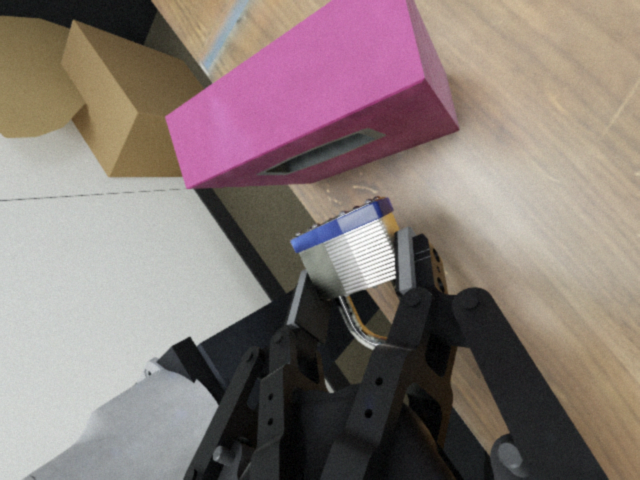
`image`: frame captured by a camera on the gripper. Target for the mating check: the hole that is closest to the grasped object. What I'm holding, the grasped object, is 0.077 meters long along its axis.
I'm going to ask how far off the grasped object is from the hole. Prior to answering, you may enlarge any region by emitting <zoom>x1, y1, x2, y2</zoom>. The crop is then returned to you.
<zoom>190, 30, 510, 350</zoom>
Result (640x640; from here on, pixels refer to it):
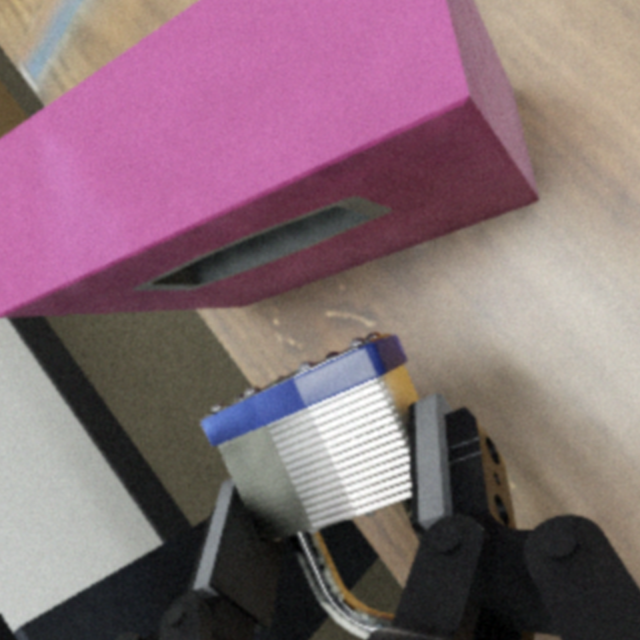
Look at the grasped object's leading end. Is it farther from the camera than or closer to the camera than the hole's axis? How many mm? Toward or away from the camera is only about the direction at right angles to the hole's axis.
Hard to tell from this view: probably between 7 mm closer and 3 mm farther. I'd look again from closer, or from another side.
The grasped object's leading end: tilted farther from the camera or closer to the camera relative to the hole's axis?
Farther
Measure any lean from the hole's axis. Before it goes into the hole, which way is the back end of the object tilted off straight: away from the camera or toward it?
The back end is tilted 2° toward the camera.
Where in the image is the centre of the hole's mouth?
[257, 251]
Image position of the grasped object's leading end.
[291, 369]
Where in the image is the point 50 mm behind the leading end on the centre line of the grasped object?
[370, 548]
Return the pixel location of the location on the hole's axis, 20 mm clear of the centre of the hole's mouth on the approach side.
[278, 326]
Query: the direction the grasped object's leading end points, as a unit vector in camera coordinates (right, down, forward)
[-0.41, -0.91, -0.02]
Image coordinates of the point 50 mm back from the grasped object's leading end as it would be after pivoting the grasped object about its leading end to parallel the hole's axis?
[341, 556]
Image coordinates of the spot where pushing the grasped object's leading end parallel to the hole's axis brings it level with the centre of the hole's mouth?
[258, 247]
